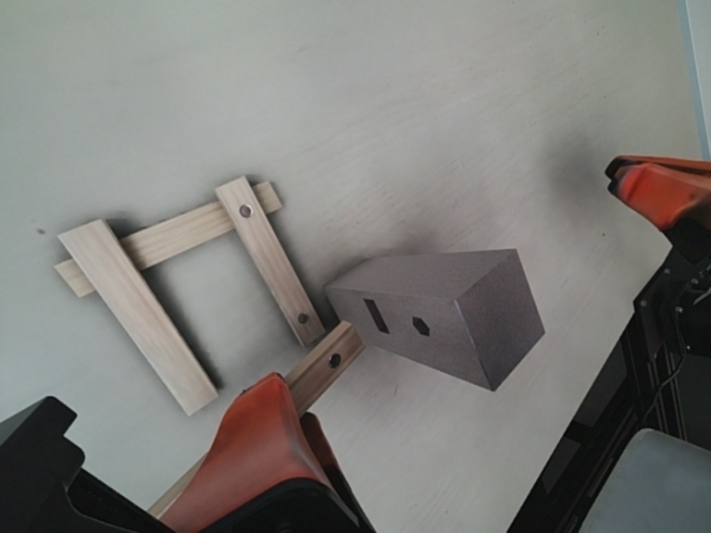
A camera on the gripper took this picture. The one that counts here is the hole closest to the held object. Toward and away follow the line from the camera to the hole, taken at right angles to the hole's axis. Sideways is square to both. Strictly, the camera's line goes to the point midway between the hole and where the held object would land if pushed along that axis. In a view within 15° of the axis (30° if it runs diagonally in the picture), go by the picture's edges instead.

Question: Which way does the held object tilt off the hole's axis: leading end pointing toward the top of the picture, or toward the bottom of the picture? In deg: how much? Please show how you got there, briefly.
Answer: Leading end at (354, 333)
30 mm back along its center line: (313, 376)
If it were straight, that would be at (307, 369)
The difference has a component of 8.9 px toward the bottom of the picture
At about 2.09 px/mm, that's 8.9 / 2.09 = 4.3 mm
Its tail end leans asin(4.3 / 30) = 8° that way, so its leading end points toward the top of the picture
Answer: 8° up
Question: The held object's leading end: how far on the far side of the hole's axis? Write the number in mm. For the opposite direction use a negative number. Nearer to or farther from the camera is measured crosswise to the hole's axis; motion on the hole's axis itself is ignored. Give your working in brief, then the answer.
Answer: Leading end at (354, 333), hole at (376, 316)
Gap along the axis ≈ 14.9 mm
Pushed straight in, it lands at (375, 318)
Its miss has a component of 2.1 px further from the camera
Scale that way ≈ 0.73 px/mm
Offset = 2.1 / 0.73 = 2.9 mm
Answer: +2.9
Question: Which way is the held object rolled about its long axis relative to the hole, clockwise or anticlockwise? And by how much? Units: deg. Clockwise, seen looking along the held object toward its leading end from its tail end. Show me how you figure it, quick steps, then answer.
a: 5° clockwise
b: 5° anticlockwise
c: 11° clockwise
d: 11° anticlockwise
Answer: Across its leading end, its midline runs from (347, 321) to (361, 345)
Matched to the hole, that would run from (345, 321) to (363, 346)
So it's rolled about 11° clockwise
Answer: c
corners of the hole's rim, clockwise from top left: (362, 298), (373, 299), (390, 334), (379, 331)
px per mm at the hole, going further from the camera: 0.7
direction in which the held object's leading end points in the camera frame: [0.67, -0.59, 0.44]
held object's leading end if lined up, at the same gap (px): (355, 331)
